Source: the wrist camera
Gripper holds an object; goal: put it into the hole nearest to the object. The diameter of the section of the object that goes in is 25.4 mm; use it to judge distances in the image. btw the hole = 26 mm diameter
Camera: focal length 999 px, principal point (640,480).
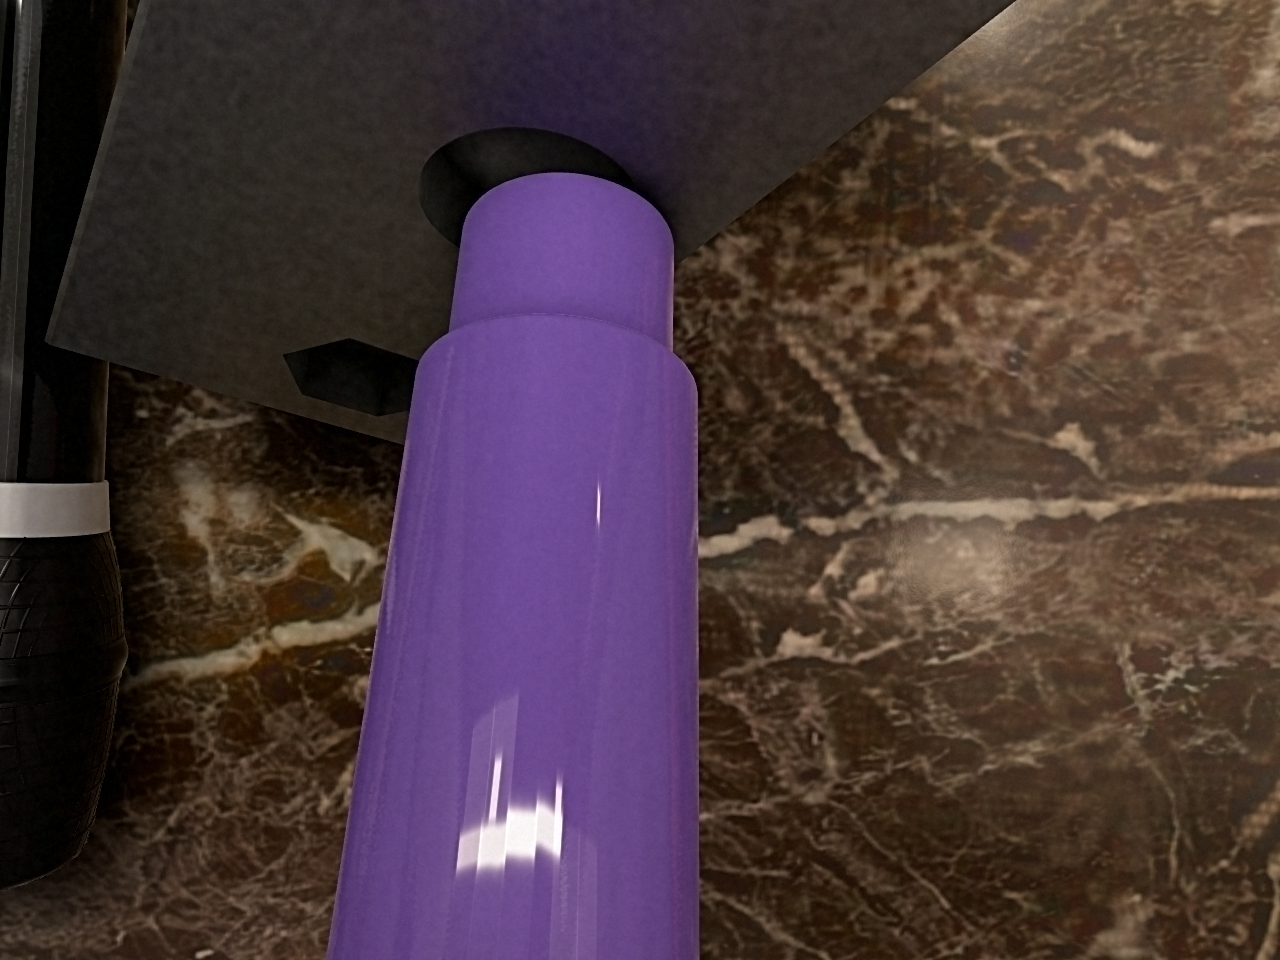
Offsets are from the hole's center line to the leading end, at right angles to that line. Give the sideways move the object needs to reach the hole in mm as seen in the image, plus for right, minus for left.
-5 mm
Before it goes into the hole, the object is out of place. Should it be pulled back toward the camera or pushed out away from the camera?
Pulled back
